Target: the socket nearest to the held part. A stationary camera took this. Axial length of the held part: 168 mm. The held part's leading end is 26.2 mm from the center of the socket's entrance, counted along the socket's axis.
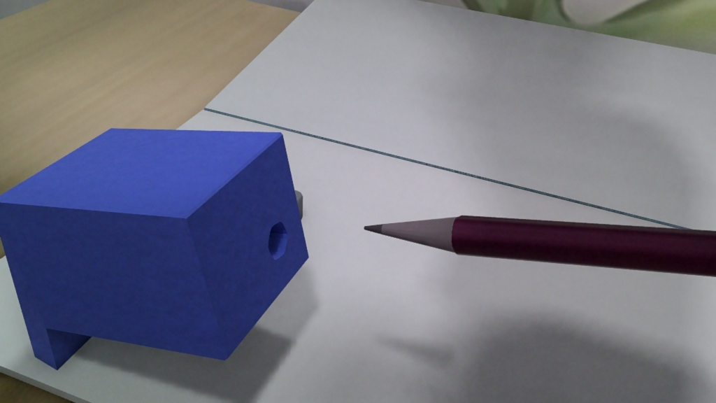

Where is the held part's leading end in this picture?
(364, 227)

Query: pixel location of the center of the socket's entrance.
(277, 240)

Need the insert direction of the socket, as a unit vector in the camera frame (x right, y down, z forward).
[-0.91, -0.06, 0.40]

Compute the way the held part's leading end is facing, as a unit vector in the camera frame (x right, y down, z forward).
[-0.91, -0.05, 0.41]

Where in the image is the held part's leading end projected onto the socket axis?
(376, 250)

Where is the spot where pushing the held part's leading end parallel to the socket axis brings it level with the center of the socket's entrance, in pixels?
(262, 219)

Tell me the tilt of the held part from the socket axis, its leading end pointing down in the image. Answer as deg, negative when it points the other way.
0.4

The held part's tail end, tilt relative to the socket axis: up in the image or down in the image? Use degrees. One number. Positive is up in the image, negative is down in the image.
0.4

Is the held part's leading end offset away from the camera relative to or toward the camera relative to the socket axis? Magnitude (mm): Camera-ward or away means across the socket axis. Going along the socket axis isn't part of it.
toward, 8.2 mm

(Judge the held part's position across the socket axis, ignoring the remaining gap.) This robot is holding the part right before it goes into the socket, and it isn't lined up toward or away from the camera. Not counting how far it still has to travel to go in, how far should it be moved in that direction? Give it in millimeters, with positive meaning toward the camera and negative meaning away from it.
-8.2 mm

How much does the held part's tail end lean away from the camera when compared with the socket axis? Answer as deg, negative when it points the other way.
-0.6
